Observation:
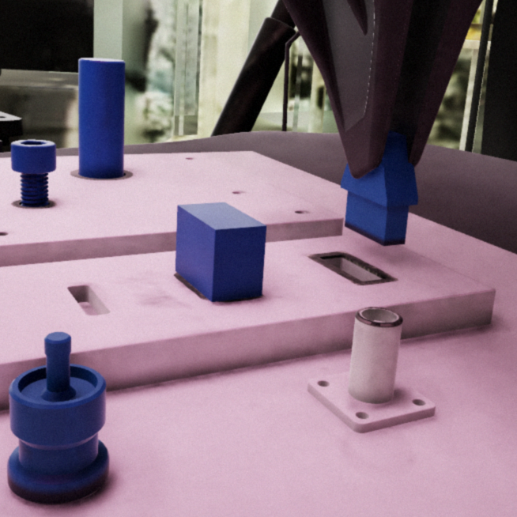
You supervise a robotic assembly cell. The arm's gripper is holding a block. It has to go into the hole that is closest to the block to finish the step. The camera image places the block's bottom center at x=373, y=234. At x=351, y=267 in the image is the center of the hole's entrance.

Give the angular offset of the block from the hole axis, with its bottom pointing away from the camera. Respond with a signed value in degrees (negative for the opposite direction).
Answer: 0.4
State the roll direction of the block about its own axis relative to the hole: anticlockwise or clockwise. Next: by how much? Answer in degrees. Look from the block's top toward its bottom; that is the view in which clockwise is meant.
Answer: 2.4 degrees clockwise
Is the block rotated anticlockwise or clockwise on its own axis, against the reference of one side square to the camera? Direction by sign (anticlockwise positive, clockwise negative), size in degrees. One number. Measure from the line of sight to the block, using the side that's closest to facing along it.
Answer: 35.2
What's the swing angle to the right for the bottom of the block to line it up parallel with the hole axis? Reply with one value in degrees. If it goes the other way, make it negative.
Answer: -0.5
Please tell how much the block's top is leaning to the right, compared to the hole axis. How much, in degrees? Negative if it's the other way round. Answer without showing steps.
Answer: -0.5
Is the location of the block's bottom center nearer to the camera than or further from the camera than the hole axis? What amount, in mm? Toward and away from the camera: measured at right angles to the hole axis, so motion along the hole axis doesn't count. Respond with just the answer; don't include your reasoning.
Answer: 11.7 mm further
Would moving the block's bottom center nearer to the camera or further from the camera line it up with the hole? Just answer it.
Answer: Nearer
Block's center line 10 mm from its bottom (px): x=377, y=197
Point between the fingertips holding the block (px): x=387, y=171
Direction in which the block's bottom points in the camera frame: [-0.05, 0.96, 0.27]
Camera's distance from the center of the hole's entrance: 18.6 cm
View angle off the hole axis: 72.1 degrees
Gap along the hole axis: 5.6 mm
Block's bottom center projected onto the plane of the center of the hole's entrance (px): x=371, y=255
